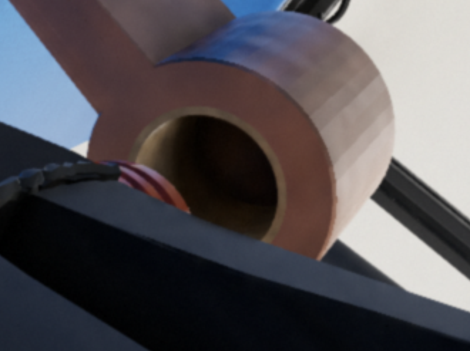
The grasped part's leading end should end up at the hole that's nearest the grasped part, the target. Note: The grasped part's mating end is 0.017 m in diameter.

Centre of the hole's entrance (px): [203, 188]
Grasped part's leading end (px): [122, 246]
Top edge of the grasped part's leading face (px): [134, 161]
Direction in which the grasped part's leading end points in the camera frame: [0.52, -0.05, 0.85]
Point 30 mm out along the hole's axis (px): [99, 278]
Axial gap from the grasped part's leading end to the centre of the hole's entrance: 32.9 mm
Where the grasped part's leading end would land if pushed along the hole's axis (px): [235, 151]

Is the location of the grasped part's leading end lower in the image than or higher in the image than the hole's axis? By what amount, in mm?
Higher, 5.3 mm

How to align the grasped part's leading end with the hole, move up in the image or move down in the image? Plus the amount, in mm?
Down, 5.3 mm

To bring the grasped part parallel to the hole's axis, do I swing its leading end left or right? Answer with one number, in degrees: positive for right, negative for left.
-5.1

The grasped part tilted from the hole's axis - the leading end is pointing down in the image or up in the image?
Down

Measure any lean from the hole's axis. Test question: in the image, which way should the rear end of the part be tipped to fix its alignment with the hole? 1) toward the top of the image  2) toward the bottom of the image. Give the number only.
2
